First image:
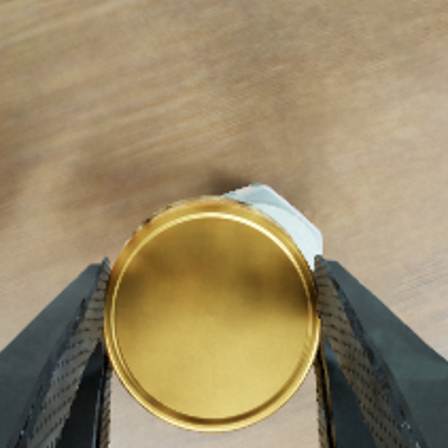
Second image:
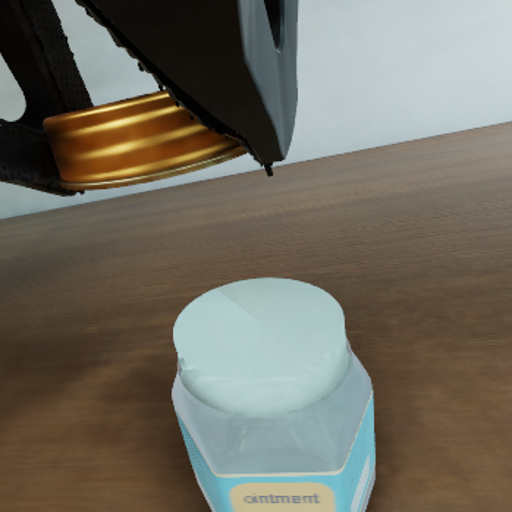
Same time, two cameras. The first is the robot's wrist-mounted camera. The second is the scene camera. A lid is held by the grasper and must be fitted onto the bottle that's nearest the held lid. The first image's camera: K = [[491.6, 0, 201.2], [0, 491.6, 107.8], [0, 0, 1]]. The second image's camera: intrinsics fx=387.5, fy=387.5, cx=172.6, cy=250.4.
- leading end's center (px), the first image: [210, 298]
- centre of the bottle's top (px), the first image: [259, 269]
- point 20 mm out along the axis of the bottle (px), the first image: [267, 287]
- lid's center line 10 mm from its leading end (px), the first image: [211, 313]
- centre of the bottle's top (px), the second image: [253, 318]
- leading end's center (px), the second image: [163, 157]
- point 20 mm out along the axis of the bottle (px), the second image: [238, 229]
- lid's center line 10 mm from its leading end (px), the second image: [151, 102]
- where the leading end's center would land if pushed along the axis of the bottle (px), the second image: [200, 311]
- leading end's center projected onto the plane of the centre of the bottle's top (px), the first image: [211, 265]
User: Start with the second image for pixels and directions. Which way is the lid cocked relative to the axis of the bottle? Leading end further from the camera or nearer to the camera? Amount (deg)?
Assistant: further, 1°
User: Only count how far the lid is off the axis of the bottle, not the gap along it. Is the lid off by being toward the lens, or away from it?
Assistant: Away from the lens, 6.6 mm.
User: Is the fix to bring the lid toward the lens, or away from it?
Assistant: Toward the lens, 6.6 mm.
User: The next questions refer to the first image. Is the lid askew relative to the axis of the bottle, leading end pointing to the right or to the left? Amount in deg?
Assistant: left, 1°
